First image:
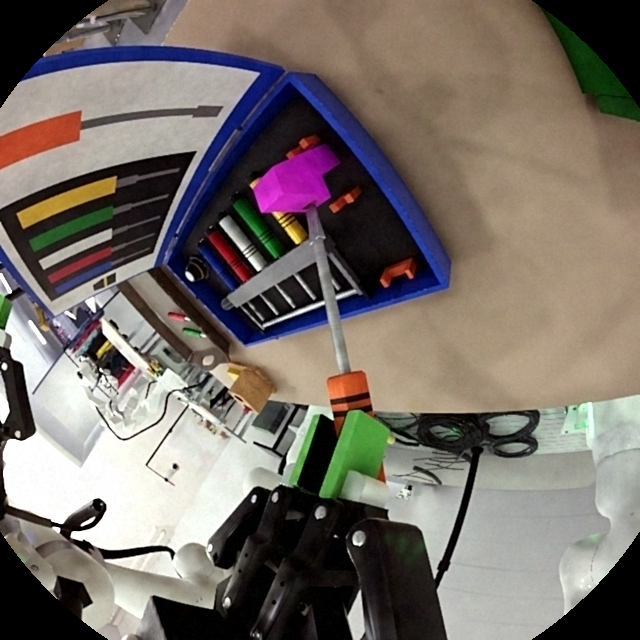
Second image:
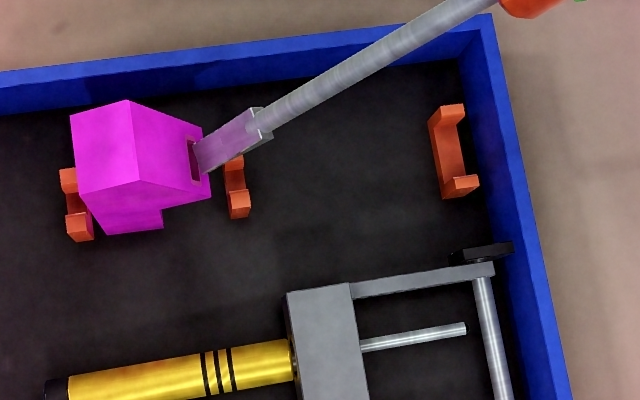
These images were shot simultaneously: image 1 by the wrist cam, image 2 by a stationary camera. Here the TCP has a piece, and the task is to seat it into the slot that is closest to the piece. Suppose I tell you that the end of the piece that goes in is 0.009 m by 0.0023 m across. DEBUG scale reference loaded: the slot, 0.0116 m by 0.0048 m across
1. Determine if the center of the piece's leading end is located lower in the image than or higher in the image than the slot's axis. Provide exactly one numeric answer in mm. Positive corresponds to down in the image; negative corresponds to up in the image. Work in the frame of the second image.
0
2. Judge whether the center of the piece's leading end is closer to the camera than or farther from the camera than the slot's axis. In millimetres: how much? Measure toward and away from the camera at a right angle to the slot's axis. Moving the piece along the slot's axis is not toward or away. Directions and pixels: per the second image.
0 mm
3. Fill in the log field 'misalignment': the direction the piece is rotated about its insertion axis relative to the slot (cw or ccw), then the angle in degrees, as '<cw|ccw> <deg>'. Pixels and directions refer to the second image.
ccw 7
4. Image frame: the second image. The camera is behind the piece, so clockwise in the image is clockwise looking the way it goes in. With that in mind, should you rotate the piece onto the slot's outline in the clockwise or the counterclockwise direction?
Rotate it in the clockwise direction.
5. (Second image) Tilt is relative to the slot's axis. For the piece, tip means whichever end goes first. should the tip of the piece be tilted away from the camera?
no
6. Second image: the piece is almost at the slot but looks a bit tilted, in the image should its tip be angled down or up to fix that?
its tip should be angled up.
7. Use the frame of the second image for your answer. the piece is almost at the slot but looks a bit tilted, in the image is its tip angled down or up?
its tip is angled down.
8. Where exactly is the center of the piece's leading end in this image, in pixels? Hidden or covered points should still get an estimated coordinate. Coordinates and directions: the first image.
(310, 207)
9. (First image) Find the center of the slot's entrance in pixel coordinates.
(310, 205)
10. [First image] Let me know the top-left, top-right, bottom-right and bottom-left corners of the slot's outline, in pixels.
(301, 209), (313, 200), (318, 200), (306, 209)
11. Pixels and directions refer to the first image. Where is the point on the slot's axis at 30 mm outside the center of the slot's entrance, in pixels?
(327, 248)
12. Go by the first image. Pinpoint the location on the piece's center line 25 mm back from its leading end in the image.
(317, 240)
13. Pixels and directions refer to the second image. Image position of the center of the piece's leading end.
(198, 159)
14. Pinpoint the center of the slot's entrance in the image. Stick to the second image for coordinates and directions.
(193, 160)
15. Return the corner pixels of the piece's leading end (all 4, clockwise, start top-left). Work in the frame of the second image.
(190, 145), (195, 144), (206, 174), (200, 175)
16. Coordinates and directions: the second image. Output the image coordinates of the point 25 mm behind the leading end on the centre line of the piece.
(260, 124)
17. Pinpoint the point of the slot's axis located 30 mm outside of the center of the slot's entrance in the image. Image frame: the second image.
(292, 135)
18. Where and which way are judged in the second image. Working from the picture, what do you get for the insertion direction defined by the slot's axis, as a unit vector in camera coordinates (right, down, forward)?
[-0.92, 0.21, 0.32]
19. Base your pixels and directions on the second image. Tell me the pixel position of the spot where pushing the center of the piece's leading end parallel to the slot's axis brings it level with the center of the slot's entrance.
(193, 161)
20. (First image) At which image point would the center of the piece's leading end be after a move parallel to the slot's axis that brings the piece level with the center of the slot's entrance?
(309, 205)
